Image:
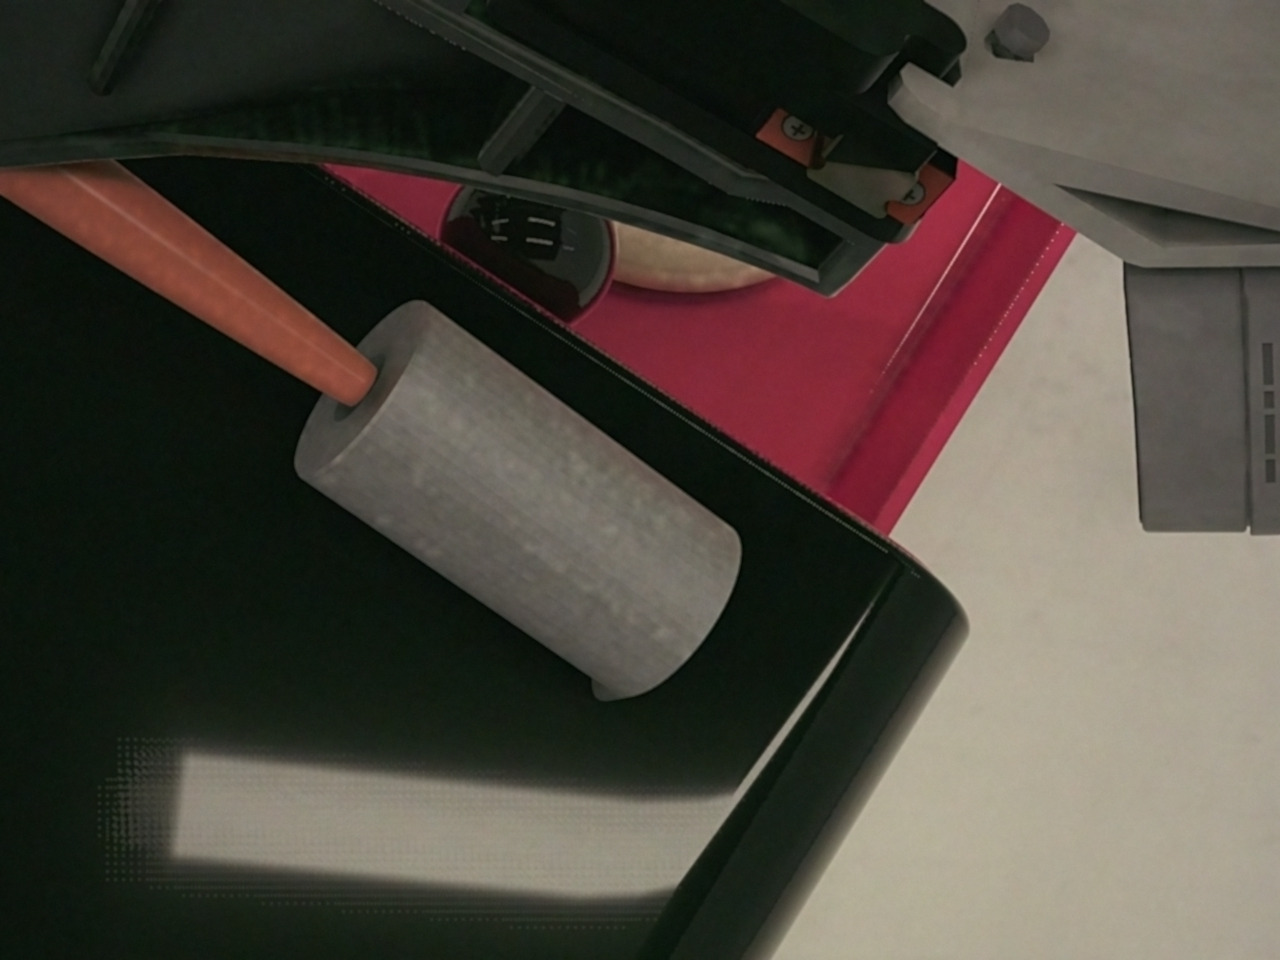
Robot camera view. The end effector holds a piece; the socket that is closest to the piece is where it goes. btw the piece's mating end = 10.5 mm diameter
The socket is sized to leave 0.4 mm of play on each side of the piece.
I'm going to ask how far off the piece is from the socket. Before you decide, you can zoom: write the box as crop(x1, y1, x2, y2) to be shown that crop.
crop(110, 170, 480, 540)
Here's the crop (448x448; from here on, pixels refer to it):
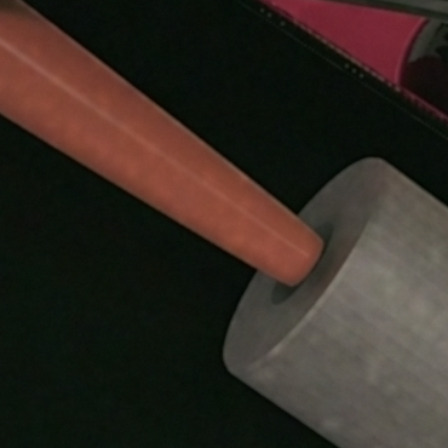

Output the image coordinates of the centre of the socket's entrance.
(302, 262)

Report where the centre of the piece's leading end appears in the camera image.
(313, 267)

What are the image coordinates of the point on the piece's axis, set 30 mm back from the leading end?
(86, 109)

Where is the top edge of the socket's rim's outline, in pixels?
(332, 221)

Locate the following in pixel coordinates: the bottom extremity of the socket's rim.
(272, 304)

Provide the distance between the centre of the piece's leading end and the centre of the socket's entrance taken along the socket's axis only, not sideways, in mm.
1.0 mm

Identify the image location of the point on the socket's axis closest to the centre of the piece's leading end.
(295, 257)

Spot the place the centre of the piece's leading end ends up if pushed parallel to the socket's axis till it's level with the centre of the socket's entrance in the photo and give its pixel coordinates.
(320, 272)

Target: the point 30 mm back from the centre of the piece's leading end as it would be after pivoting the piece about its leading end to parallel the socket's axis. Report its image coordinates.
(88, 107)

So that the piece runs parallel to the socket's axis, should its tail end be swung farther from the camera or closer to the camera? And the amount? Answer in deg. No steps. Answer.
Closer, 1°

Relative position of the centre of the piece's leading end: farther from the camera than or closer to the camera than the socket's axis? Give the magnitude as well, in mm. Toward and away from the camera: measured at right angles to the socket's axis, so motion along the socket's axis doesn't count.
Closer, 8.4 mm

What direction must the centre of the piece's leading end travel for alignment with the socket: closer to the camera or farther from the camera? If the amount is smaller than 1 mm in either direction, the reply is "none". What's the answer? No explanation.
Farther

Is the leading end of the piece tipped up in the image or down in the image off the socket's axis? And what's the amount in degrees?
Up, 1°

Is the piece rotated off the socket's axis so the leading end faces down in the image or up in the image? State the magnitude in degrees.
Up, 1°
